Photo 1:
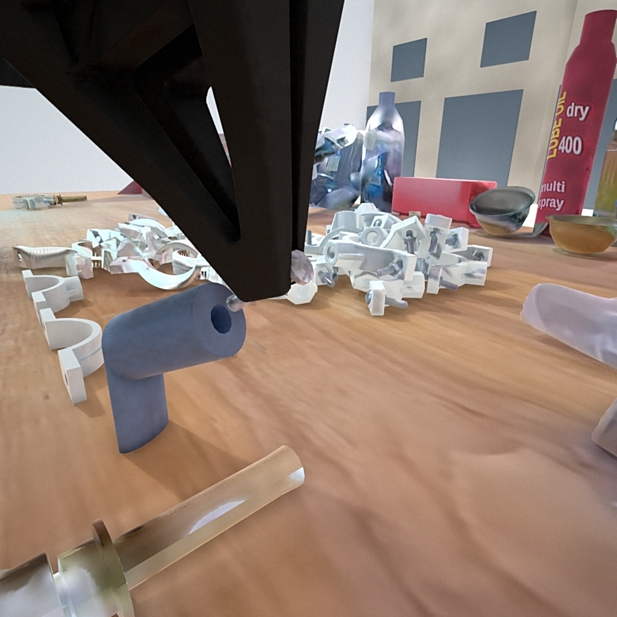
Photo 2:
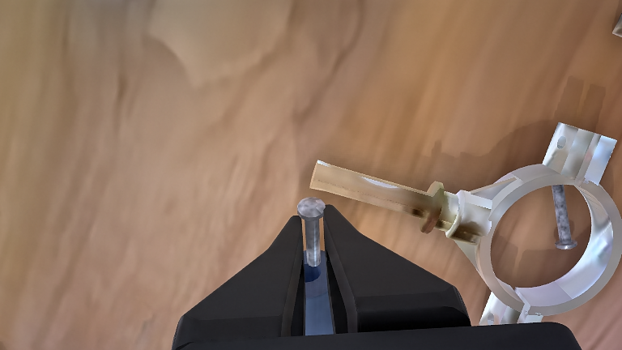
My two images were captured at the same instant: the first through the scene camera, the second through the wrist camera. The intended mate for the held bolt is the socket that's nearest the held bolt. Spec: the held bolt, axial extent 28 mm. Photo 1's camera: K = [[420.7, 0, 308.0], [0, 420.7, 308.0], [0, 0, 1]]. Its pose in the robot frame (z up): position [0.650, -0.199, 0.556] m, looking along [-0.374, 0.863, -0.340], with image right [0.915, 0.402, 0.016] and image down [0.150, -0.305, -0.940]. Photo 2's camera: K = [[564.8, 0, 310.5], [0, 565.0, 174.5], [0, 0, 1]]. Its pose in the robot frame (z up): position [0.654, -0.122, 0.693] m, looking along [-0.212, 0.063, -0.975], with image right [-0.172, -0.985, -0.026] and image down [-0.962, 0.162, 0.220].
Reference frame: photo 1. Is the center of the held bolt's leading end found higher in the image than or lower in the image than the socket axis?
Higher
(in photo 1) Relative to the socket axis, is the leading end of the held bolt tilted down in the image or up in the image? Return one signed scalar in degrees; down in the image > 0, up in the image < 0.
7
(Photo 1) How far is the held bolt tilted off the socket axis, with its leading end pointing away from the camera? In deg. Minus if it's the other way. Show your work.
If it were straight, the held bolt would be seen about 52° from end-on
It's seen about 44° from end-on
Its tail end leans 52 - 44 = 8° towards the camera, so its leading end points away from the camera
Answer: 8
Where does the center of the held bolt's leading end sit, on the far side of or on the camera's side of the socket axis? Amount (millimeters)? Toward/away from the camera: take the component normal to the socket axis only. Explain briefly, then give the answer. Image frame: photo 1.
Photo 1: leading end at x=232, y=303, socket at x=221, y=319
Photo 2: leading end at x=313, y=261, socket at x=308, y=272
Let g be the gap along the axis, d the offset away from photo 1's camera, and s the offset downward in photo 1
s ≈ -3.1 mm
In photo 1 it looks 4.2 mm out along the axis: 0.76 g + 0.65 d + 0.01 s = 4.2
In photo 2 it looks 2.6 mm across the axis (right is positive): -0.97 d + 0.26 s = 2.6
Solving: g = 8.6 mm, d = -3.5 mm
Answer: Camera's side, 3.5 mm
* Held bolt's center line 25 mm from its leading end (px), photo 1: x=297, y=269
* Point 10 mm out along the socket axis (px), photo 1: x=247, y=311
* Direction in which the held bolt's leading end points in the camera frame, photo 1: [-0.73, 0.33, 0.60]
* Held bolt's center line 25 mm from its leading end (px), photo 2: x=311, y=210
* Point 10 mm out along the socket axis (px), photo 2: x=303, y=251
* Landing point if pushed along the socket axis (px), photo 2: x=317, y=278
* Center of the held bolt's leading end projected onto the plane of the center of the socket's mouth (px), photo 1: x=210, y=311
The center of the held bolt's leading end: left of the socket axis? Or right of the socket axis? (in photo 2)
Right
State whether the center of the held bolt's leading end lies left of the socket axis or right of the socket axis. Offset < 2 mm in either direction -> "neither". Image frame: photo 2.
Right
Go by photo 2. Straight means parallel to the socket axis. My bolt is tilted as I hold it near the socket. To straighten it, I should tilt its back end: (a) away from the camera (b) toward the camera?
a
